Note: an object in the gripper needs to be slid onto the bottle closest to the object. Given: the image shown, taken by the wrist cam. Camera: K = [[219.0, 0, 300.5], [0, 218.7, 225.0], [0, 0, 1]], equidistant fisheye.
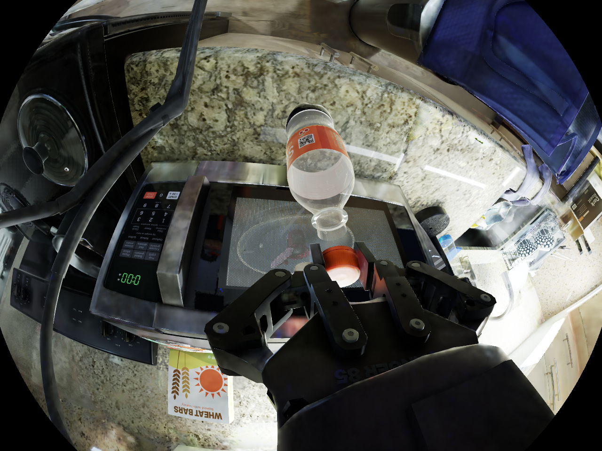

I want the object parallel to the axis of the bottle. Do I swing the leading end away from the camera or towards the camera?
towards

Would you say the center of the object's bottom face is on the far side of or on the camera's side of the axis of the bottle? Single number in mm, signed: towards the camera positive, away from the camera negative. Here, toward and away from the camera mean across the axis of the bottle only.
+9

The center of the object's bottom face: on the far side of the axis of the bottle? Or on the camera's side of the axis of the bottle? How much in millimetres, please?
camera's side, 9 mm
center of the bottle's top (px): (329, 220)
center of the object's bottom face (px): (337, 258)
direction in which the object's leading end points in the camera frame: [-0.01, -0.67, 0.74]
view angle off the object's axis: 52 degrees
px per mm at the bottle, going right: 1.1
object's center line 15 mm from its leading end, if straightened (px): (340, 277)
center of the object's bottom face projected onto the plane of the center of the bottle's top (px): (329, 214)
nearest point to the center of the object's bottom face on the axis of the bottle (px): (338, 264)
